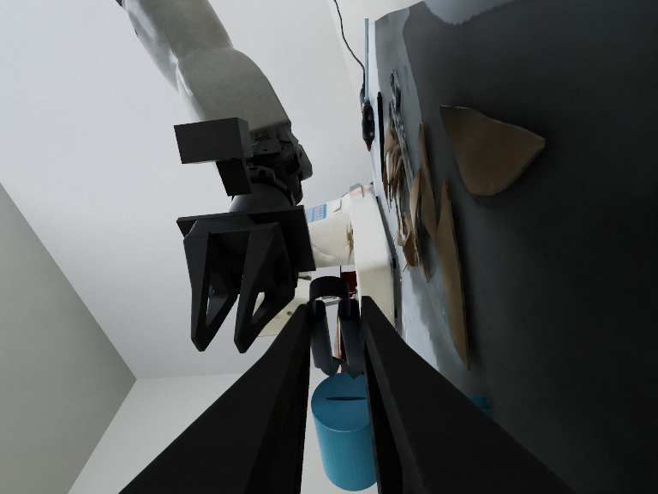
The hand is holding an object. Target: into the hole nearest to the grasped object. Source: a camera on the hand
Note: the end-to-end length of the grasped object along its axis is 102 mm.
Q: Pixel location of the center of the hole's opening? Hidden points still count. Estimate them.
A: (346, 398)
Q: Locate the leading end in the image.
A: (343, 378)
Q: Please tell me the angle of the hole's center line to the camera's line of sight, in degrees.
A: 41 deg
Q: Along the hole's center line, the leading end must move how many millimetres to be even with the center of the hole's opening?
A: 14.3 mm
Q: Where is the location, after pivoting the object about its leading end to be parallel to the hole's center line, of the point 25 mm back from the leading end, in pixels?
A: (338, 342)
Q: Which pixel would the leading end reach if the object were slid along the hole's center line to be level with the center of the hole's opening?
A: (345, 397)
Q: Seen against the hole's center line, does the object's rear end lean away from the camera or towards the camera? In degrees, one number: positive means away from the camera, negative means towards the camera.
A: -30
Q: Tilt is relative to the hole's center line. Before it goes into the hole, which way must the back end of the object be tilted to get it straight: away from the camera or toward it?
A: The back end must be tilted 30° away from the camera.
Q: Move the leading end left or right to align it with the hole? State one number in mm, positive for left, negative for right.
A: -0.1
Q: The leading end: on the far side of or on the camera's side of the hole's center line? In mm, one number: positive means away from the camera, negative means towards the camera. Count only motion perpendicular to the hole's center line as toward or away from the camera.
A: 0.7
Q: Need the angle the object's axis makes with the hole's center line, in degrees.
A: 30 deg
